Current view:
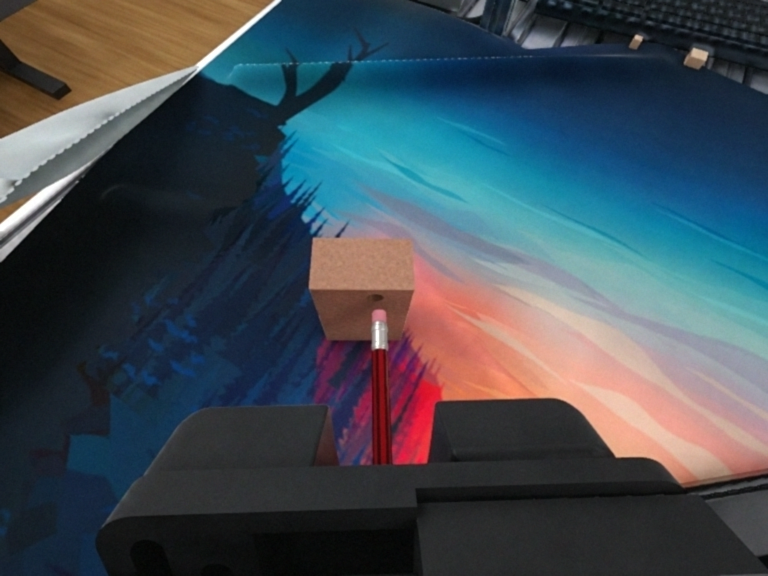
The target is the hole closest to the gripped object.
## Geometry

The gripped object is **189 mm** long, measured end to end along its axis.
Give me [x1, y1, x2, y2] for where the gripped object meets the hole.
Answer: [310, 280, 420, 390]
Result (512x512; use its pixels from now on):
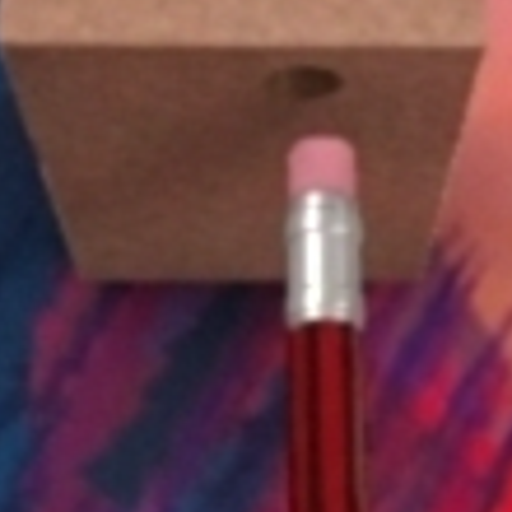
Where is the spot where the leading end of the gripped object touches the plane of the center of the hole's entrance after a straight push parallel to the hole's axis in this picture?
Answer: (321, 85)
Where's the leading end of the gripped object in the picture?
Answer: (321, 149)
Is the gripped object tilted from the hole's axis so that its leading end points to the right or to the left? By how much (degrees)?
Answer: left, 1°
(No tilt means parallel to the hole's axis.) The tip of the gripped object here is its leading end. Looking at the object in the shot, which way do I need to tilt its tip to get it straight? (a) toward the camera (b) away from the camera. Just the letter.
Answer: a
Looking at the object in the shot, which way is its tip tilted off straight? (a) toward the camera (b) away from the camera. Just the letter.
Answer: b
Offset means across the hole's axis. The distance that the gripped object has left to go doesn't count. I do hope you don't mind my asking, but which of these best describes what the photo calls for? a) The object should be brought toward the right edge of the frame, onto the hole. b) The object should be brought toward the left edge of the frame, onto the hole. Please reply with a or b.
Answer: b
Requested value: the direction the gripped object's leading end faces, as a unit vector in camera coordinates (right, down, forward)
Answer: [-0.03, -0.85, 0.53]
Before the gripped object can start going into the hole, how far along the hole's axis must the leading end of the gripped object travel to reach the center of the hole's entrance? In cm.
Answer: 0.79 cm
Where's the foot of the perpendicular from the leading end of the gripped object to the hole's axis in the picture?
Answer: (303, 146)
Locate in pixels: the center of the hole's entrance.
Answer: (303, 82)
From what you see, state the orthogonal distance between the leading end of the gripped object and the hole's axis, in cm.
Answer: 0.21 cm
